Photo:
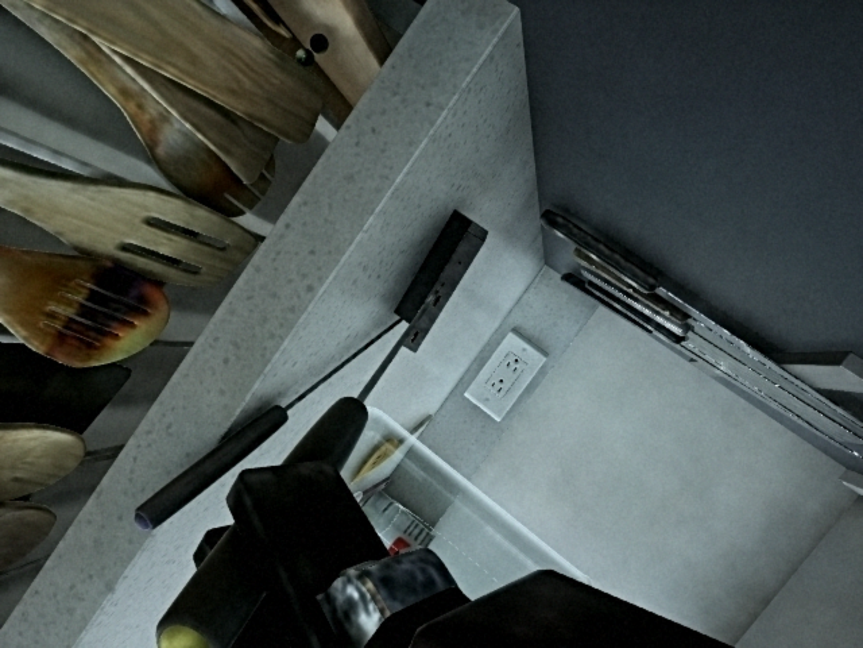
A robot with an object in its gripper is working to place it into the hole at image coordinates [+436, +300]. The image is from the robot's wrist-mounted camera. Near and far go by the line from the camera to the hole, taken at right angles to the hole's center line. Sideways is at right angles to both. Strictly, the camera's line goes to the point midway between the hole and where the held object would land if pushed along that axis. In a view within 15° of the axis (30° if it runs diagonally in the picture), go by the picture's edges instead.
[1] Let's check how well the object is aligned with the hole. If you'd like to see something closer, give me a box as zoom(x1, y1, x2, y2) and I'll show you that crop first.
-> zoom(380, 230, 520, 370)
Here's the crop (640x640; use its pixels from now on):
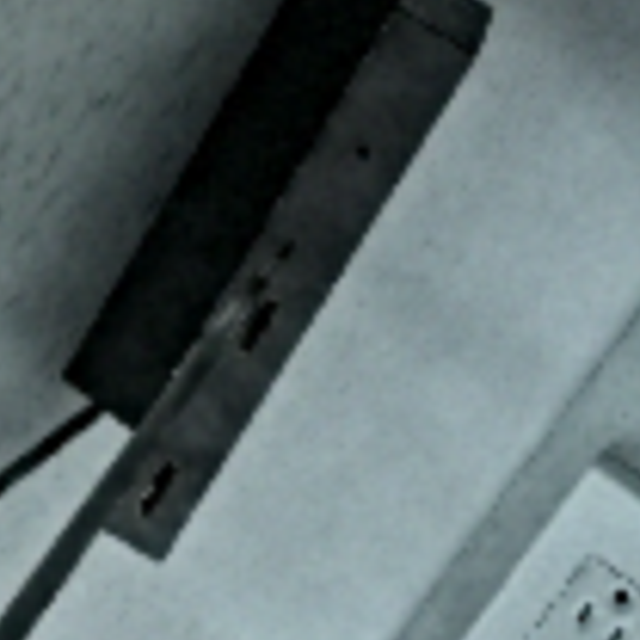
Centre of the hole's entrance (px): (257, 325)
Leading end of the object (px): (272, 261)
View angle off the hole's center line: 18°
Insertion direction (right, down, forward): [0.15, -0.31, 0.94]
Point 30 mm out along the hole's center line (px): (218, 400)
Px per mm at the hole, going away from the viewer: 7.9
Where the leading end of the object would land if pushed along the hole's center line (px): (279, 247)
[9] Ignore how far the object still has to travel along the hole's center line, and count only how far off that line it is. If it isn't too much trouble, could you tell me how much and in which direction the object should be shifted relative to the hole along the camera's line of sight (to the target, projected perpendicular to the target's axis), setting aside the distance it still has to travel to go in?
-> 10.0 mm away from the camera
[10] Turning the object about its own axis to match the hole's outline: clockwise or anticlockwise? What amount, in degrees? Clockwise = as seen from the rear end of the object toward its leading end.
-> 17° anticlockwise
